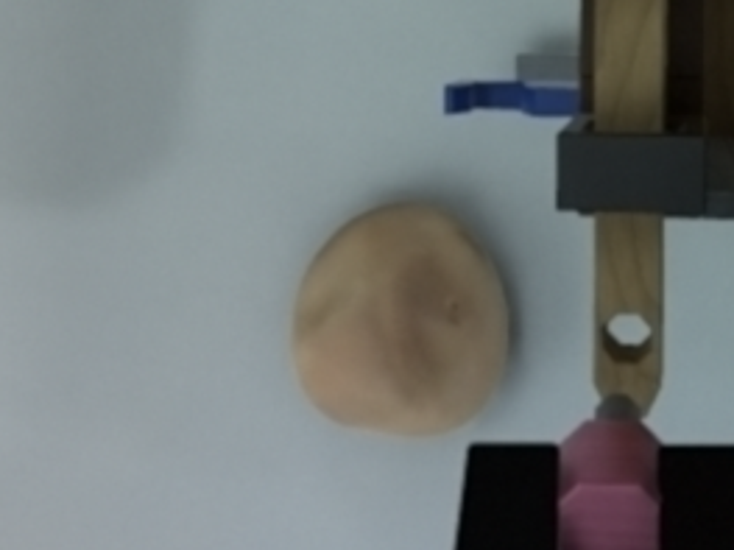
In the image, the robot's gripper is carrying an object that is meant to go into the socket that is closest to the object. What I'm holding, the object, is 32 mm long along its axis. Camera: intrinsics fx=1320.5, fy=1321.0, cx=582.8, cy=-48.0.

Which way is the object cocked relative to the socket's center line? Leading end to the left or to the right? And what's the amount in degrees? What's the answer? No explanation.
left, 3°
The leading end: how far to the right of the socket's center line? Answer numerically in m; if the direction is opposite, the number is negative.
0.001
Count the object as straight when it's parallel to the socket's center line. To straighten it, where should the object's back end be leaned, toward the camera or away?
It should be leaned toward the camera.
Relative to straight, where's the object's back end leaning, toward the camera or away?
It's leaning away from the camera.
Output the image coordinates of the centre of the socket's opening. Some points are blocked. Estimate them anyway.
(627, 338)
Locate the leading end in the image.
(619, 402)
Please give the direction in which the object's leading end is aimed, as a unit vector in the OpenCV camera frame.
[0.06, -0.07, 1.00]
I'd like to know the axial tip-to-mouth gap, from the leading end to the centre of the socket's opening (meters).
0.027 m
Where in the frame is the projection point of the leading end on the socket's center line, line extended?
(614, 404)
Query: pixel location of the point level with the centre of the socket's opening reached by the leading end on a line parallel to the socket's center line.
(632, 336)
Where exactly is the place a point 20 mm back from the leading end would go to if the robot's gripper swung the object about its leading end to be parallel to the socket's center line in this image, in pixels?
(606, 469)
